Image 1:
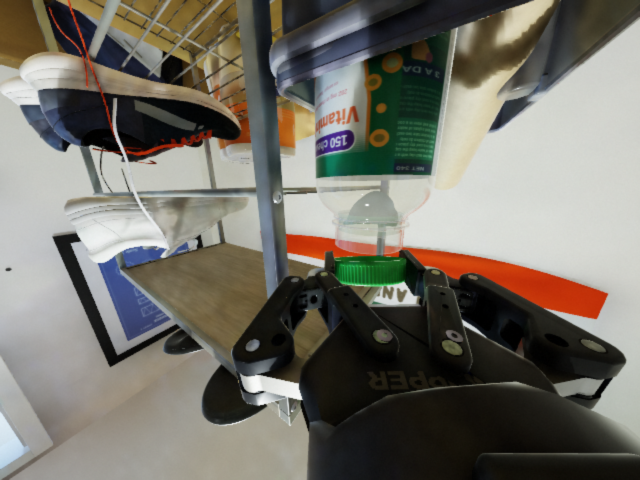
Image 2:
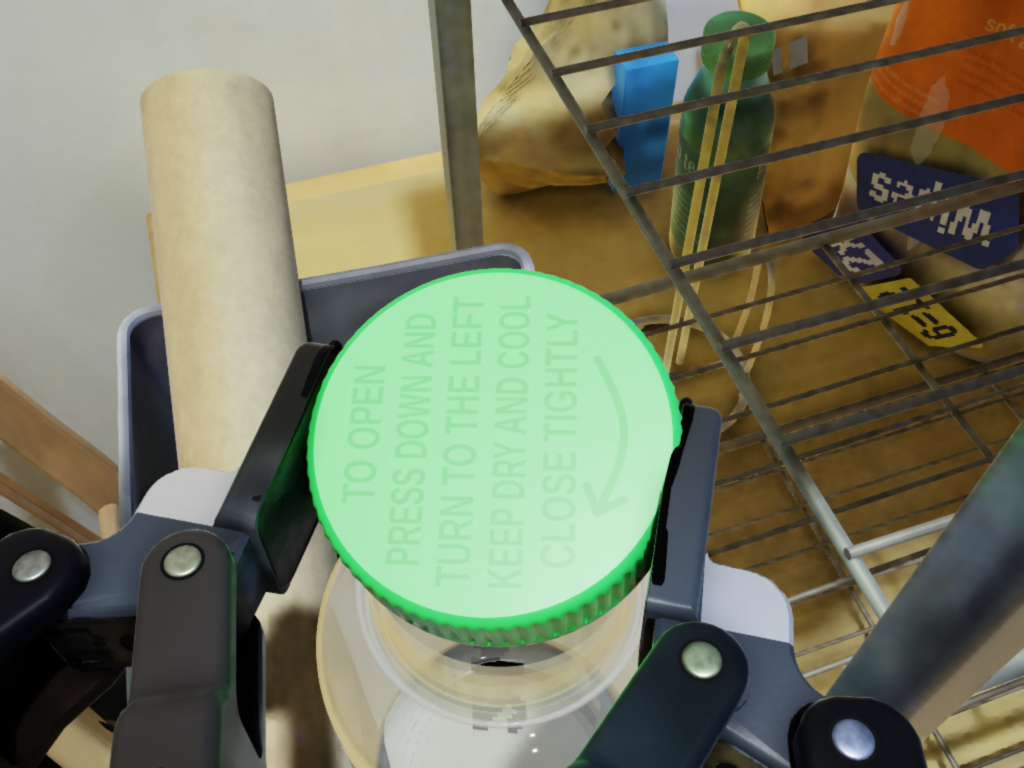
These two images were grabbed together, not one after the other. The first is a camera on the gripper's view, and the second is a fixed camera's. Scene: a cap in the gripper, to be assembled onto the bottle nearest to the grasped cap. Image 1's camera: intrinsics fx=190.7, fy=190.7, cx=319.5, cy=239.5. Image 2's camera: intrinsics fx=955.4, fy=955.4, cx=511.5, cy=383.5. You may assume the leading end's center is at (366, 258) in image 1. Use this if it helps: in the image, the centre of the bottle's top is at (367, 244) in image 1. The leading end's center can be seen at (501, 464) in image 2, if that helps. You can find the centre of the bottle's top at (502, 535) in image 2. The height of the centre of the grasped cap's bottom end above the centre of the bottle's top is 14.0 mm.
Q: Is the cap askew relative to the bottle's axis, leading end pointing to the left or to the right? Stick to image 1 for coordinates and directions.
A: left

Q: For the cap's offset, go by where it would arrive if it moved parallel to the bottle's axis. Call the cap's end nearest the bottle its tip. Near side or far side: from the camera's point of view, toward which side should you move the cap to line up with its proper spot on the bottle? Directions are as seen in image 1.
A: Near side

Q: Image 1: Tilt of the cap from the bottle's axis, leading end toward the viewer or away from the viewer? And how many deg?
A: 16° away

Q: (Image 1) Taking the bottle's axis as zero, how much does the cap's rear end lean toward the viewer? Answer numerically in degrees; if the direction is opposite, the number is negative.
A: 16

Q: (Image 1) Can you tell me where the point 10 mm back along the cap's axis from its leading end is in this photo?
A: (366, 270)

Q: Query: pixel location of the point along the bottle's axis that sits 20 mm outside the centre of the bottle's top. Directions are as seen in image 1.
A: (366, 267)

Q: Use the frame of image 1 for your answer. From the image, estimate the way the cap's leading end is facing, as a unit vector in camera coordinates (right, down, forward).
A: [-0.02, -1.00, 0.02]

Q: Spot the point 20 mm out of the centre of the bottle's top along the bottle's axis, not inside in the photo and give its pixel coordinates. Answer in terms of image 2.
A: (500, 475)

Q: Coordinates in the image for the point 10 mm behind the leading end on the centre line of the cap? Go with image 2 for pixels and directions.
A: (495, 447)

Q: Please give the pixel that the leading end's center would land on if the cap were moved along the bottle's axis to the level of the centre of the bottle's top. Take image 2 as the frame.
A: (503, 506)

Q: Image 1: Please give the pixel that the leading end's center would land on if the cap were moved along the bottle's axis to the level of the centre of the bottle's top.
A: (367, 242)
